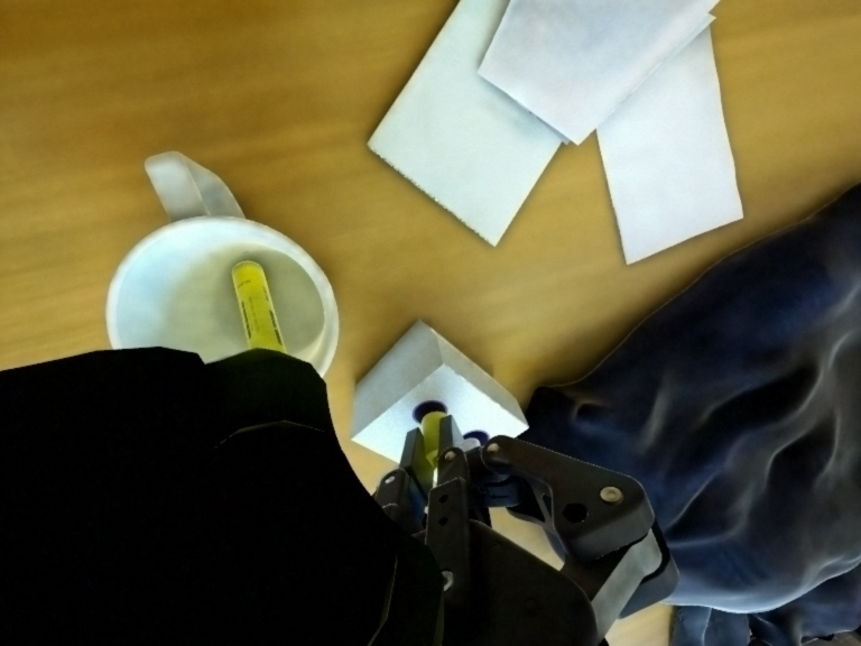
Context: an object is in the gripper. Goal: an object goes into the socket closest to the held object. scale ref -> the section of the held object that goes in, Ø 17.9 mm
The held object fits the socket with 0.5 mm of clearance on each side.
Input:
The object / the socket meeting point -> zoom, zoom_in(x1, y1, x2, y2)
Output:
zoom_in(390, 380, 510, 500)
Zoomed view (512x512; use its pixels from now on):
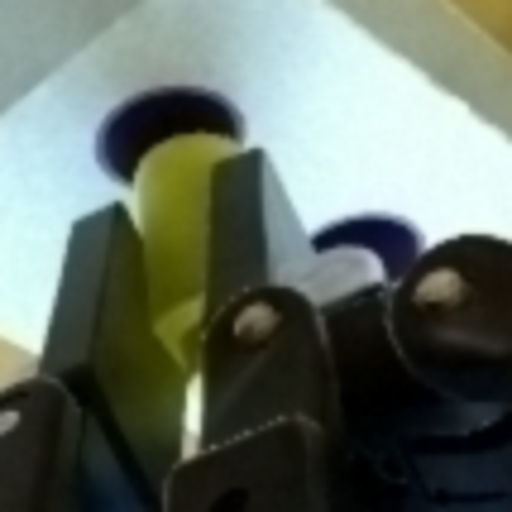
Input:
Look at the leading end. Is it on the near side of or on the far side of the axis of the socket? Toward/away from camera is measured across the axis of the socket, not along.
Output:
far side
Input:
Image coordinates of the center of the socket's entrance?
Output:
(170, 141)
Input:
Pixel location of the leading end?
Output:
(192, 173)
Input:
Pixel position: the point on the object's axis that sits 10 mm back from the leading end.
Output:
(202, 232)
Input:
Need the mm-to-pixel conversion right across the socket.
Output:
7.2
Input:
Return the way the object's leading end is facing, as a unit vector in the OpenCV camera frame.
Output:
[-0.12, -0.53, 0.84]
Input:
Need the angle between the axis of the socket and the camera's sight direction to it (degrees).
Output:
48.5 deg
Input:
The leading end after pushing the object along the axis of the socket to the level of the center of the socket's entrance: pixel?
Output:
(188, 146)
